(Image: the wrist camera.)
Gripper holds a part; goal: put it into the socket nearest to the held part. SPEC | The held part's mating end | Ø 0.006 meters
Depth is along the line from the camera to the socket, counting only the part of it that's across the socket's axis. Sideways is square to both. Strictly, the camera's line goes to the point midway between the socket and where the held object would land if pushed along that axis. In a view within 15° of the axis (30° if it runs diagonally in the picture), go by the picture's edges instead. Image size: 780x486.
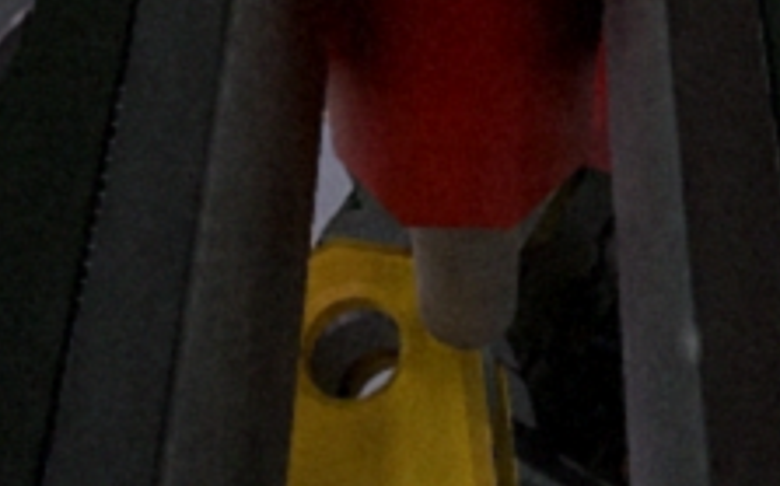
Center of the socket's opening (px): [349, 344]
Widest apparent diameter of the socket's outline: 108 px
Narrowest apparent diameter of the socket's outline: 95 px
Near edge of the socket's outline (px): [372, 389]
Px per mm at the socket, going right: 16.3
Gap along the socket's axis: 2.7 mm
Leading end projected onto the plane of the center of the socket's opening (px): [474, 331]
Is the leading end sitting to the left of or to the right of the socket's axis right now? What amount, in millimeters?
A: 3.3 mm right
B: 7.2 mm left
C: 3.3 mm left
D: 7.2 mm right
D
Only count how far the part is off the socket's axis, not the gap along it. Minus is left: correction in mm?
-7.2 mm
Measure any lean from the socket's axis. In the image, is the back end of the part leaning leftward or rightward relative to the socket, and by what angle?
Rightward, 8°
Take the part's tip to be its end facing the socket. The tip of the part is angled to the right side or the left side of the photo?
It is angled to the left side.
